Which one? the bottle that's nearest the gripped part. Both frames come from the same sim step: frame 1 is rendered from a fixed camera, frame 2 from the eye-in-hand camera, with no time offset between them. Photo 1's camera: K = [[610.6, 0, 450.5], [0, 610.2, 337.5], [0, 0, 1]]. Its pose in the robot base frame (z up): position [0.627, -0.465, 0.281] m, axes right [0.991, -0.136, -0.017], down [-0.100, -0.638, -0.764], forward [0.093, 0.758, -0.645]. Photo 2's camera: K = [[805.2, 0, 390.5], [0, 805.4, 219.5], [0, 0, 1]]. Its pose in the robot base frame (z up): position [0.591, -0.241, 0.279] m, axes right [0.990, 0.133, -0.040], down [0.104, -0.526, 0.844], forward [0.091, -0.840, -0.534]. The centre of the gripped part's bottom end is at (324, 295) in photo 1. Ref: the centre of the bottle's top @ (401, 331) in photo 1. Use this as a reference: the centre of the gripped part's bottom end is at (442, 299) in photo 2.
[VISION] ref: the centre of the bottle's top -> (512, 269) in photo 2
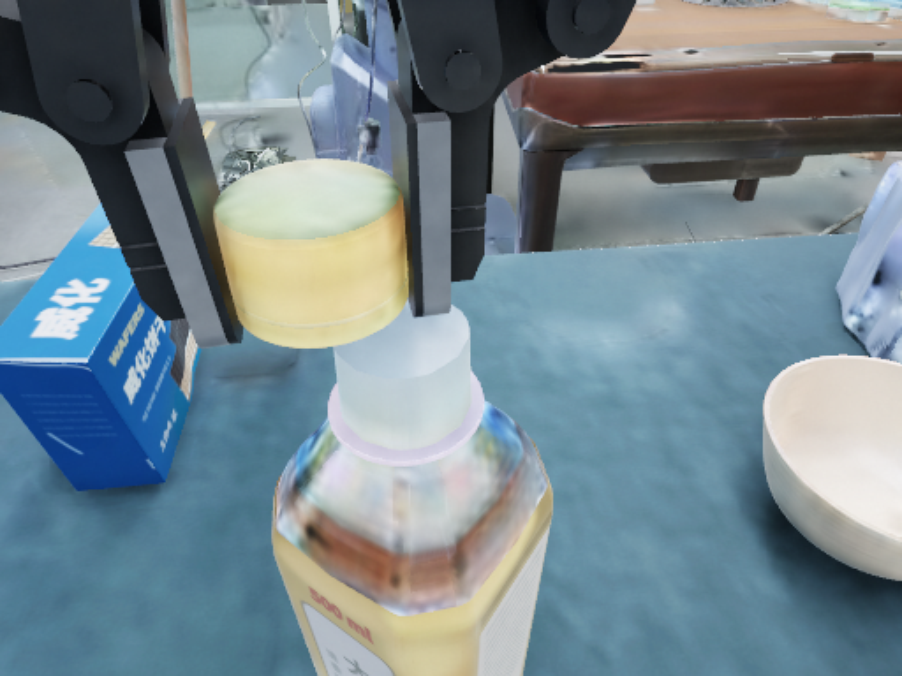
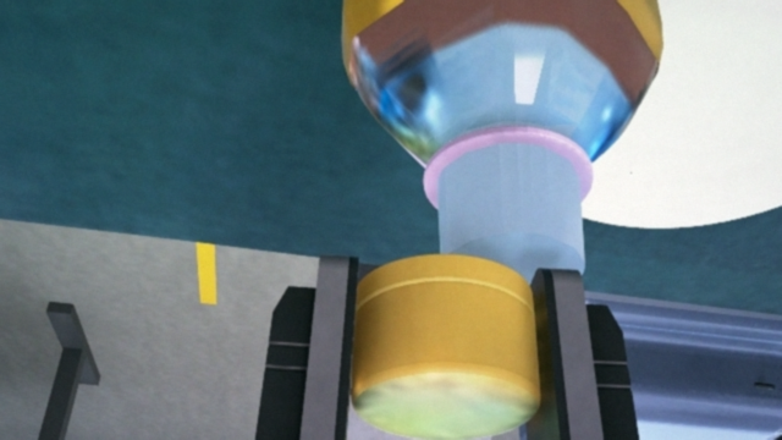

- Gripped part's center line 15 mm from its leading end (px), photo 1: (312, 224)
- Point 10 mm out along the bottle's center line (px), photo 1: (397, 290)
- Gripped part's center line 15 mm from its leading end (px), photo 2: (443, 377)
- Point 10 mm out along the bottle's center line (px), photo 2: (514, 317)
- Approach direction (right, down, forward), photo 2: [0.04, -0.84, 0.53]
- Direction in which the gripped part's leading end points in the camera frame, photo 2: [0.02, -0.83, 0.56]
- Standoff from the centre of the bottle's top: 8.8 mm
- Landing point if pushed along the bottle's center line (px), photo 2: (442, 256)
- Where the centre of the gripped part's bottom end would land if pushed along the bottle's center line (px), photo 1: (330, 331)
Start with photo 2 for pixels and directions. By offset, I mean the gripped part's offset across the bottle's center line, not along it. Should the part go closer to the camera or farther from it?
Farther
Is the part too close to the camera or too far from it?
Too close
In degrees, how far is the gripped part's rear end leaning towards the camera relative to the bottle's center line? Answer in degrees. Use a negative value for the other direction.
1
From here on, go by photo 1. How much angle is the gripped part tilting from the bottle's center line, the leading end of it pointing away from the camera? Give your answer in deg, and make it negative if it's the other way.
-2
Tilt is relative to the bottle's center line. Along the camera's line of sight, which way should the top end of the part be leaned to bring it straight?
Toward the camera
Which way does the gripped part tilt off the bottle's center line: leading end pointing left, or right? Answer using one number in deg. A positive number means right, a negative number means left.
-1
